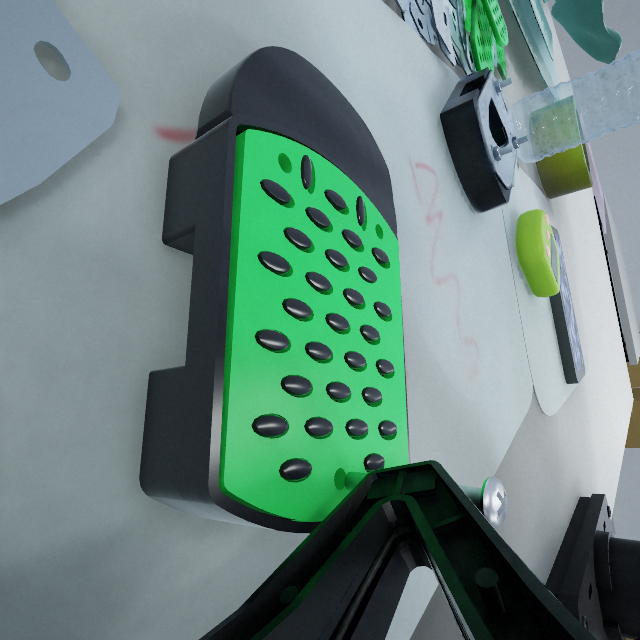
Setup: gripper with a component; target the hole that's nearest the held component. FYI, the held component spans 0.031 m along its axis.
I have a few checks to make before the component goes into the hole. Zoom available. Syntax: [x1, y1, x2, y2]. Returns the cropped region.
[310, 420, 410, 520]
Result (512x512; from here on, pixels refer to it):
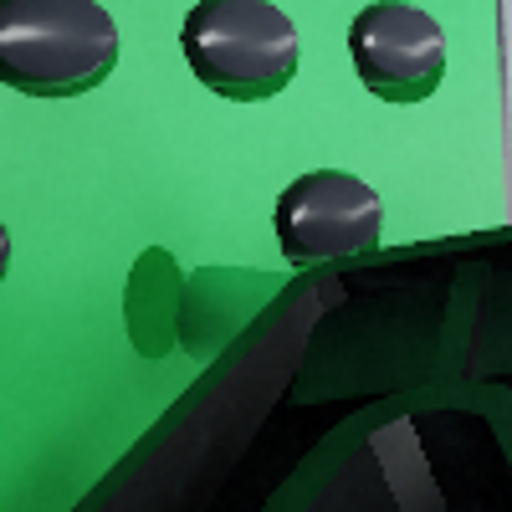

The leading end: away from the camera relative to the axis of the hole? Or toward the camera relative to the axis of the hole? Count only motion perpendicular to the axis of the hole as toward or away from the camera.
Away

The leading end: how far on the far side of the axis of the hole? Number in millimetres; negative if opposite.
2.1

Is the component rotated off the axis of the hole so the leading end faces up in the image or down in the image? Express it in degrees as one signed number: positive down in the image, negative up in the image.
-3

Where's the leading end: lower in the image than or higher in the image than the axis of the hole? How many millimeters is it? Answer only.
0.3 mm lower

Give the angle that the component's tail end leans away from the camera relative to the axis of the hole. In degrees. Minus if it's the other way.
-5

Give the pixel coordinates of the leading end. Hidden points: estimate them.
[206, 313]

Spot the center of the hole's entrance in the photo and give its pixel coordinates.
[155, 302]

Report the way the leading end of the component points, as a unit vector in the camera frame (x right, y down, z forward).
[-0.73, 0.13, 0.67]

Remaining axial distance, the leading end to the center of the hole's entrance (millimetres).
1.0 mm

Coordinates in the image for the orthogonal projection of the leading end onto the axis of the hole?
[176, 304]

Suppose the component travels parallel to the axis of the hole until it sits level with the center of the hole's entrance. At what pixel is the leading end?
[185, 312]
